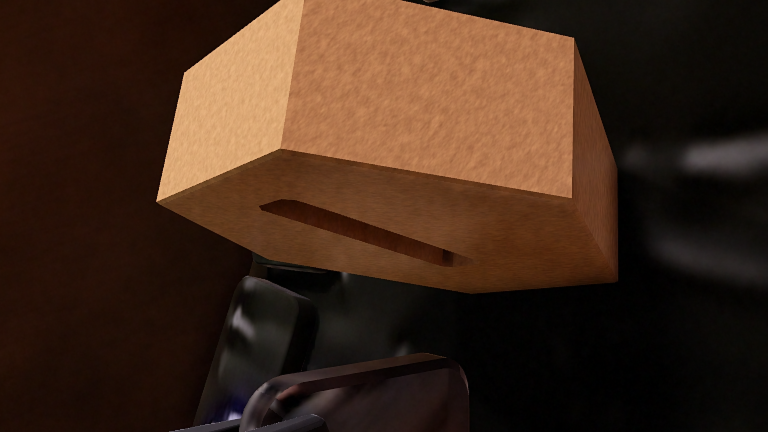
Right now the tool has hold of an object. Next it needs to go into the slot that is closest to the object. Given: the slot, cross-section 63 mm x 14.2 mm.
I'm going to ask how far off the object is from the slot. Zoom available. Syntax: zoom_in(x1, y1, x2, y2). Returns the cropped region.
zoom_in(130, 22, 540, 432)
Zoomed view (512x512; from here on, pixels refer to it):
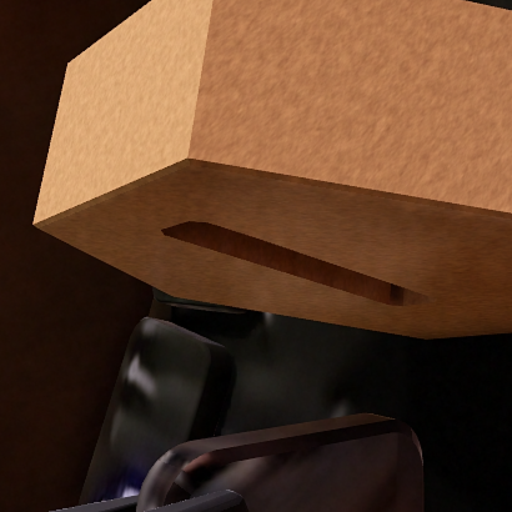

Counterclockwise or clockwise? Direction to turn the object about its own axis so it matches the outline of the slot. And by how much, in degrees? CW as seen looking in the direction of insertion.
0°

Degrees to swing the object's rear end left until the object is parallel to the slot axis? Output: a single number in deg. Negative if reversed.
5

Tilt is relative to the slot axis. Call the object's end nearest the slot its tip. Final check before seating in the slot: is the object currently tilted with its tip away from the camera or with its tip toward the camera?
It is tilted with its tip 15° toward the camera.

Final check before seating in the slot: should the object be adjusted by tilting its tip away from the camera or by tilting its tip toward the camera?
It should be adjusted by tilting its tip 15° away from the camera.

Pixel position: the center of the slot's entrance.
[312, 269]

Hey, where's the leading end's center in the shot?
[296, 428]

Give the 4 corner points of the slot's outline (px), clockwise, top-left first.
[154, 231], [197, 217], [443, 301], [395, 307]

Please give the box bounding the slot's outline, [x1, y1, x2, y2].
[154, 217, 443, 307]

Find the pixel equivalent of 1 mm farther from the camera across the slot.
1.3

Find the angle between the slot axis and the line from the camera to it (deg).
75°

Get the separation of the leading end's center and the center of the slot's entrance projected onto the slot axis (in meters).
0.0305 m

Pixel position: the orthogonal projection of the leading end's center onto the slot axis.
[295, 428]

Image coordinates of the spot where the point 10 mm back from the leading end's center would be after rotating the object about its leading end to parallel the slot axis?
[290, 485]

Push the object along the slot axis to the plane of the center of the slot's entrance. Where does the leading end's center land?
[313, 270]
